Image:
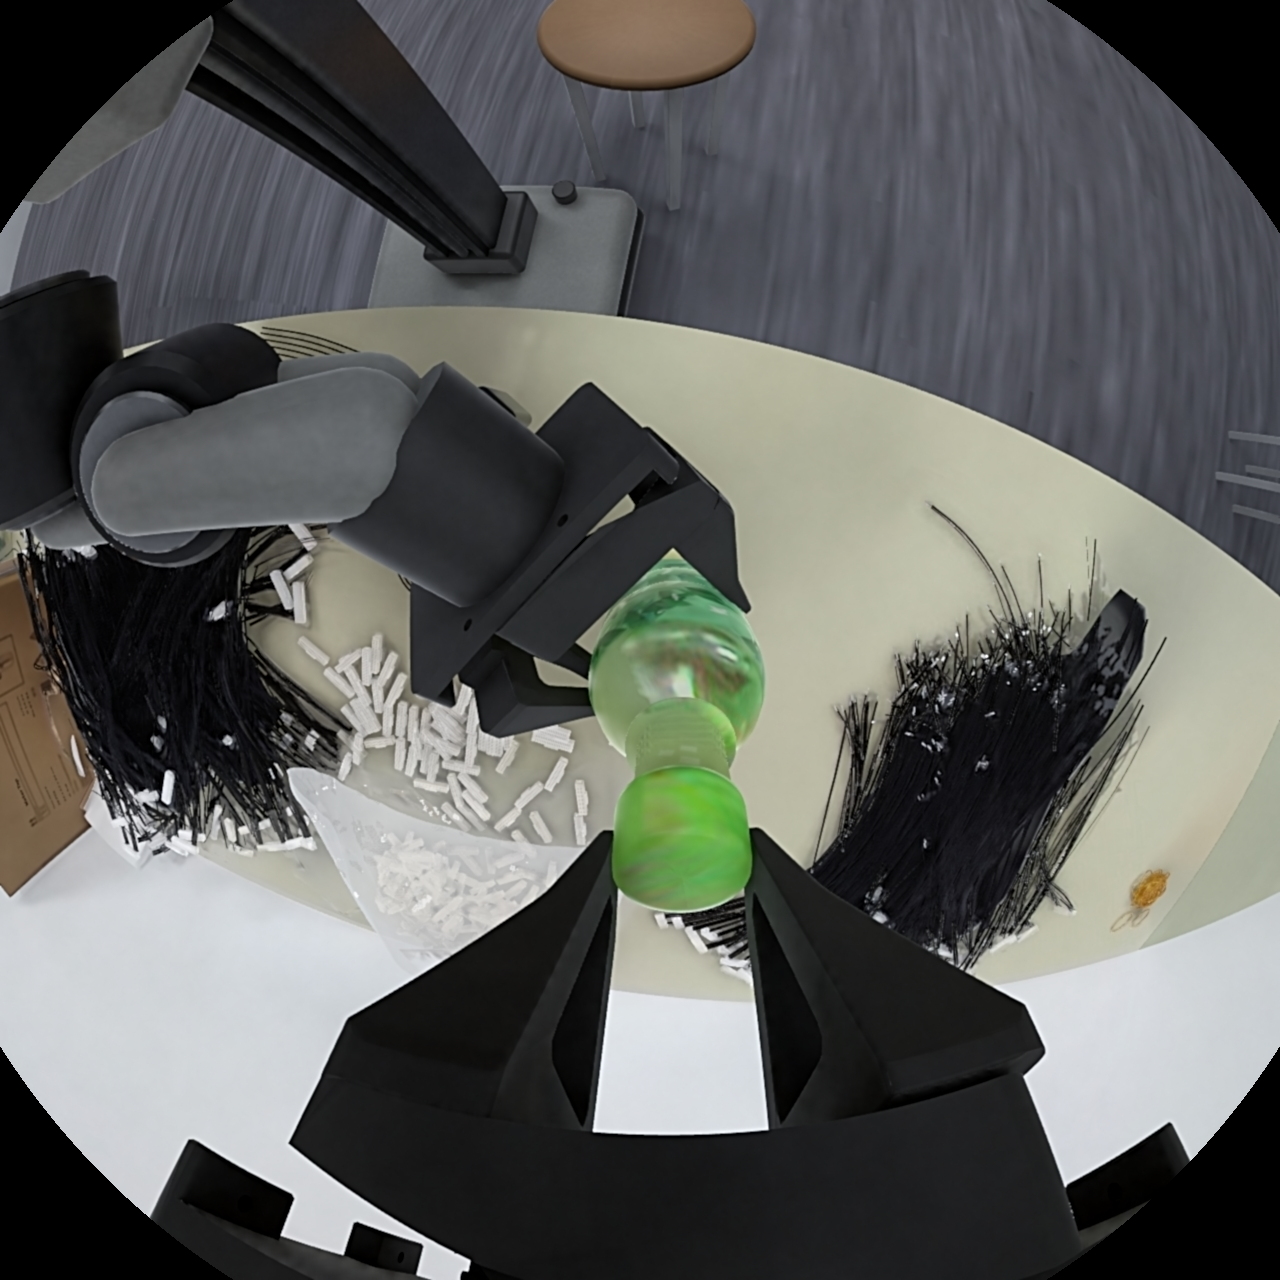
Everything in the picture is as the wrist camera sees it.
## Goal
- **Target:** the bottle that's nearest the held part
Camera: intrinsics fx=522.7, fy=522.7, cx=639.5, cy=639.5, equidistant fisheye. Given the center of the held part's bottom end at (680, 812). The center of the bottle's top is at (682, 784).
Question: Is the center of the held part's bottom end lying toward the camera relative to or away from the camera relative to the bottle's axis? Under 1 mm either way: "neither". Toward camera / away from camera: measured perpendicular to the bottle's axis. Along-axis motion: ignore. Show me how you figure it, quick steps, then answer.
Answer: Leading end at (680, 812), bottle at (682, 784)
Gap along the axis ≈ 11.2 mm
Pushed straight on, it lands at (679, 784)
Its miss has a component of 0.7 px toward the camera
Scale that way ≈ 3.22 px/mm
Offset = 0.7 / 3.22 = 0.2 mm
=> neither
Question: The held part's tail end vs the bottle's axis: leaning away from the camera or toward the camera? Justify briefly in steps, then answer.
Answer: Leading end at (680, 812)
10 mm back along its center line: (681, 844)
If it were straight, that would be at (680, 840)
The difference has a component of 4.5 px away from the camera
At about 3.36 px/mm, that's 4.5 / 3.36 = 1.3 mm
Its tail end leans asin(1.3 / 10) = 7° that way, so its leading end points toward the camera
=> Away
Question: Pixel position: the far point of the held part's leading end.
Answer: (681, 852)
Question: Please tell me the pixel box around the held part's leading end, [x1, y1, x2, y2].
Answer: [615, 764, 745, 852]
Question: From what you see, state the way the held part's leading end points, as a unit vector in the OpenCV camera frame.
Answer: [0.04, -0.46, 0.89]
